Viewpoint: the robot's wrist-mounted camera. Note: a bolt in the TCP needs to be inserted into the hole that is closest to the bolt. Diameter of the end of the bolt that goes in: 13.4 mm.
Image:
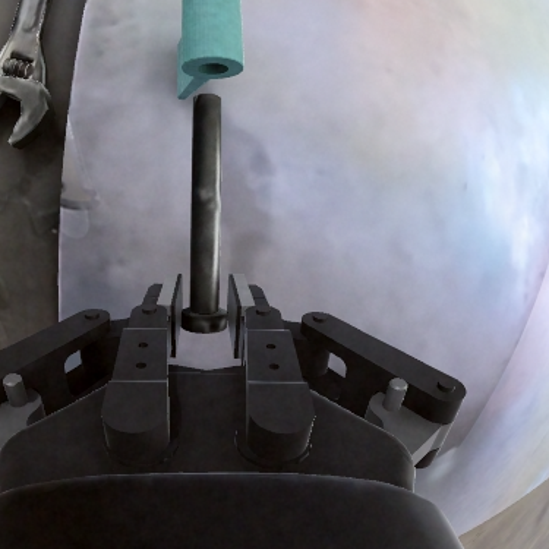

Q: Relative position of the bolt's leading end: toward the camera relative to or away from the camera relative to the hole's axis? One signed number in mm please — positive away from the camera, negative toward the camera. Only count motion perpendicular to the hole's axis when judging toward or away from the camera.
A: -2.0

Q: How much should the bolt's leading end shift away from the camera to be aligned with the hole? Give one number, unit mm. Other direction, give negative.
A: 2.0

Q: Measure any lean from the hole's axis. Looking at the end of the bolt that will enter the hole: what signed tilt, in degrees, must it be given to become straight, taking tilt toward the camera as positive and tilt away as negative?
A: 4°

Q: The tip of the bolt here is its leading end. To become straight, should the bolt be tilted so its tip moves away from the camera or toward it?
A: It should be tilted so its tip moves toward the camera.

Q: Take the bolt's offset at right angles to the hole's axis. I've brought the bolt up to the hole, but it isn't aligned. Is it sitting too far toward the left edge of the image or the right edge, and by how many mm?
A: The left edge, 2.9 mm

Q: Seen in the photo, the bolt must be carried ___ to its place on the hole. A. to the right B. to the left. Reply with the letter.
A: A

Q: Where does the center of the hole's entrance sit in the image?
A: (212, 69)

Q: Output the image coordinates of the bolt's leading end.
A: (207, 97)

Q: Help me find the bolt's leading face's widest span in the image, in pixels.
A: 29

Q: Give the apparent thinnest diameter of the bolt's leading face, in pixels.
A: 10

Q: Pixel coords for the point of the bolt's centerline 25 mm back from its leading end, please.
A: (206, 149)

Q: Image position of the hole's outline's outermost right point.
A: (228, 69)

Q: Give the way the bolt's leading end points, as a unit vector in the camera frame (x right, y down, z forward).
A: [0.01, -1.00, -0.03]

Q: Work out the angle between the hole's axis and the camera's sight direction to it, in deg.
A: 69

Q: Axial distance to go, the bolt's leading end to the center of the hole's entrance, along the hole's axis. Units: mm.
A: 15.5 mm

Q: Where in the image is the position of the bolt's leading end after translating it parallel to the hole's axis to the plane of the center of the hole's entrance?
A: (206, 67)

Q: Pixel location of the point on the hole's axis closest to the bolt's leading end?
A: (213, 99)

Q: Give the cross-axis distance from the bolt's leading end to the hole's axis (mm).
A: 3.5
